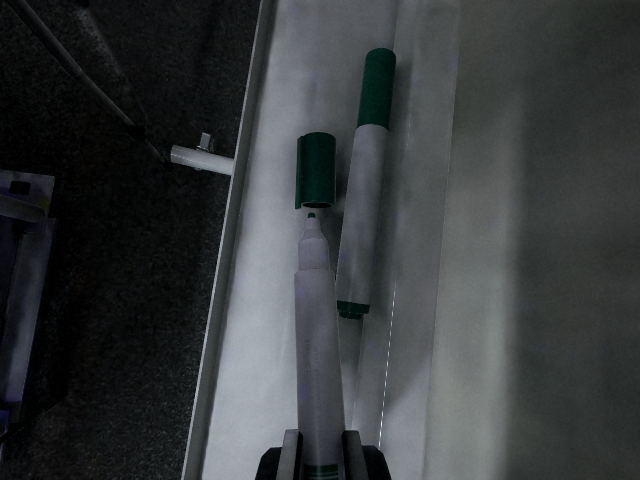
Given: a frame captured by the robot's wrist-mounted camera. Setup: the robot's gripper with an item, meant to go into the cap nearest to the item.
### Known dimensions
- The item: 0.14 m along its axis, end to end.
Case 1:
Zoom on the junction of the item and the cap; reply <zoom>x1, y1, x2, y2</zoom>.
<zoom>250, 170, 350, 270</zoom>
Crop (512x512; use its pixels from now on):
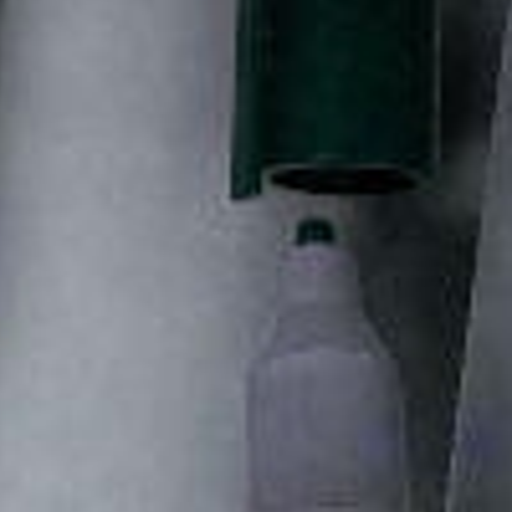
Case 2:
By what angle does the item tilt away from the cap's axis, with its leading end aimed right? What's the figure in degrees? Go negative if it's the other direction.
-4
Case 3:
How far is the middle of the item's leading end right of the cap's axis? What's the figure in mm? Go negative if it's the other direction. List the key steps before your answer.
Leading end at (314, 221), cap at (344, 181)
Gap along the axis ≈ 4.7 mm
Pushed straight in, it lands at (315, 170)
Its miss has a component of 28.7 px left
Scale that way ≈ 10.7 px/mm
Offset = 28.7 / 10.7 = 2.7 mm
Final answer: -2.7
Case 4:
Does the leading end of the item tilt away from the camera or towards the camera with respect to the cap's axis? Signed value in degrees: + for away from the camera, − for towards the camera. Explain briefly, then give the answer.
If it were straight, the item would be seen about 80° from end-on
It's seen about 61° from end-on
Its tail end leans 80 - 61 = 19° towards the camera, so its leading end points away from the camera
Final answer: 19
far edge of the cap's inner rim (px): (343, 194)
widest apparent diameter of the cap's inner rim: 146 px
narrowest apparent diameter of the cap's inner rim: 29 px
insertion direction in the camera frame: [0.03, -1.00, 0.08]
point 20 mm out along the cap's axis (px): (337, 391)
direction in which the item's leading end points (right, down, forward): [-0.05, -0.91, 0.40]
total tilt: 19°
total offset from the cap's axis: 5.1 mm
